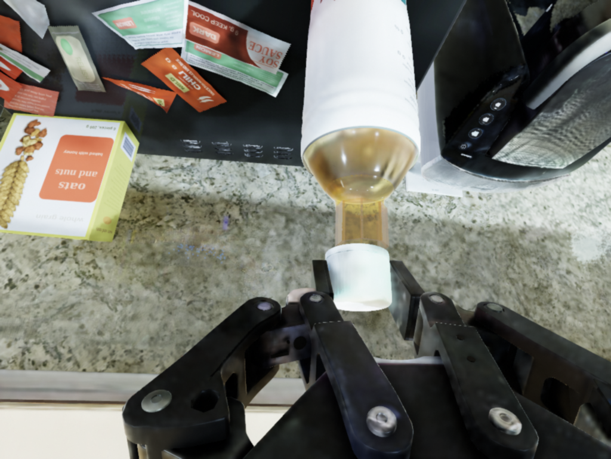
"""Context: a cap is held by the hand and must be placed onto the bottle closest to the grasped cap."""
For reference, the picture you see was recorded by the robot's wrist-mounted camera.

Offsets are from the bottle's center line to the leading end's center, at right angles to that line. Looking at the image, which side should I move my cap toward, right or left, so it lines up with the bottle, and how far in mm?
Right, 2.7 mm
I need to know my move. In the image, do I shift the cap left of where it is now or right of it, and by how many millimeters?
Right of it, 2.7 mm
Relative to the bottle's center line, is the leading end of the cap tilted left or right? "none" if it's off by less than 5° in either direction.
none
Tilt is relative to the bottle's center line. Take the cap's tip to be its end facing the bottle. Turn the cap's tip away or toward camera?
toward
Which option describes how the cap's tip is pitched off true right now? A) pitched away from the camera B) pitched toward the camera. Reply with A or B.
A
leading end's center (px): (356, 255)
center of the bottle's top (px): (361, 246)
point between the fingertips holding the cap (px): (354, 277)
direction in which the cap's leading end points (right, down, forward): [0.06, -0.89, 0.45]
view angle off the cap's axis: 67.7°
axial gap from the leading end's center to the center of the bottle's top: 4.6 mm
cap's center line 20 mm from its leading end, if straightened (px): (357, 295)
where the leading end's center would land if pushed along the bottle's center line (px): (356, 246)
